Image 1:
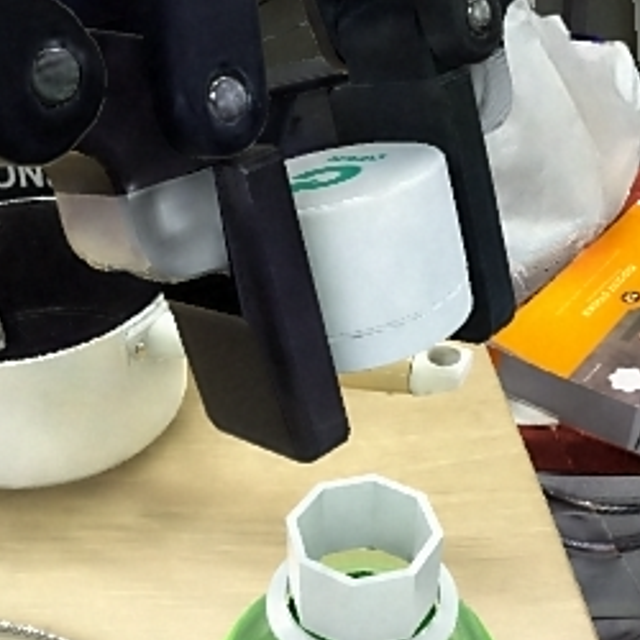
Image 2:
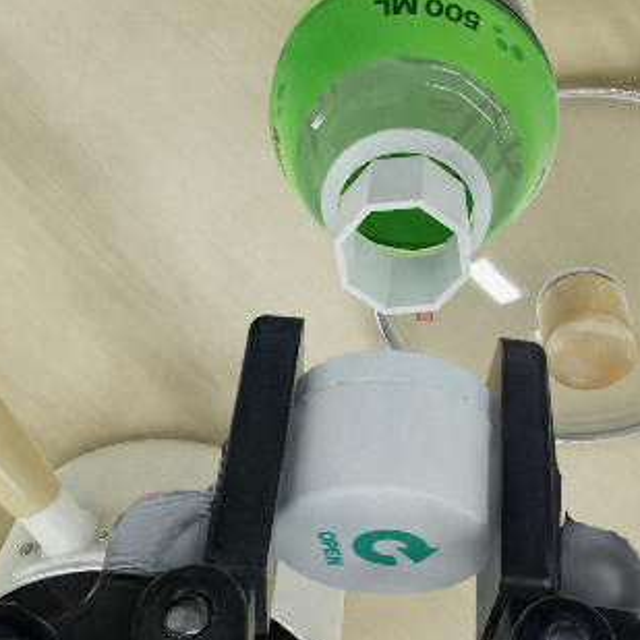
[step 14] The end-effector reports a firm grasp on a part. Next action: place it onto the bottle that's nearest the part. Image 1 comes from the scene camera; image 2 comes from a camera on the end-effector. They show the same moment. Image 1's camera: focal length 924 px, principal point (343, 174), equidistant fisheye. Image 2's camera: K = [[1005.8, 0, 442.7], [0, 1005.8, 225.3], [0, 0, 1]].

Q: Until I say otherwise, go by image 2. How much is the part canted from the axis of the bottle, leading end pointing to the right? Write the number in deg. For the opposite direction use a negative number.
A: 0

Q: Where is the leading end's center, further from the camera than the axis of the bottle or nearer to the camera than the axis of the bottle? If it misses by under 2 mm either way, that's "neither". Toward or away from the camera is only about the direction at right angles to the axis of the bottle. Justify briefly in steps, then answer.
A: Image 2: leading end at (393, 410), bottle at (402, 259)
Image 1: leading end at (361, 322), bottle at (363, 526)
Let g be the gap along the axis, d the offset away from image 2's camera, and s the offset to the right in image 2
s ≈ 0.5 mm
In image 2 it looks 21.4 mm out along the axis: 0.53 g + 0.85 d = 21.4
In image 1 it looks -0.9 mm across the axis (right is positive): -0.76 d - 0.65 s = -0.9
Solving: g = 39.2 mm, d = 0.8 mm
So: neither

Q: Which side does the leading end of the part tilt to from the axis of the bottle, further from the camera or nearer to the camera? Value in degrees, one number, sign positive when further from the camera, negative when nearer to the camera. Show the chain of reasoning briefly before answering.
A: If it were straight, the part would be seen about 41° from end-on
It's seen about 57° from end-on
Its tail end leans 57 - 41 = 16° further from the camera, so its leading end points nearer to the camera
So: -16

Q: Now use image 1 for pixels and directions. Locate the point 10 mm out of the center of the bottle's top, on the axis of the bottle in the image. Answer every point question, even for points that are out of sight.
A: (364, 481)

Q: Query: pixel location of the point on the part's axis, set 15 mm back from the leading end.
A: (337, 215)

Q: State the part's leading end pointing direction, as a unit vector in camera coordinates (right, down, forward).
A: [0.21, 0.95, 0.23]

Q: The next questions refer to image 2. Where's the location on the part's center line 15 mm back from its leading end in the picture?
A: (384, 508)

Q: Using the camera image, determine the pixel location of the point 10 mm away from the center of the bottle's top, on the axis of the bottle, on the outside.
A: (399, 291)

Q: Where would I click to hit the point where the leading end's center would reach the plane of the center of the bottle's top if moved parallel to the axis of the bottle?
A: (405, 263)

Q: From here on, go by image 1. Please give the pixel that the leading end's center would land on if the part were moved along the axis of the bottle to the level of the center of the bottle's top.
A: (357, 526)

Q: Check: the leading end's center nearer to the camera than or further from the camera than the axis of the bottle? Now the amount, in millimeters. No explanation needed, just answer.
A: 0.1 mm further

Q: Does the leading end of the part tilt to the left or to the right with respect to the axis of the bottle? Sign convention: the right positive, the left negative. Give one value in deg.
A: 12

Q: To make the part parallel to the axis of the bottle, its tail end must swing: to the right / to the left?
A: right
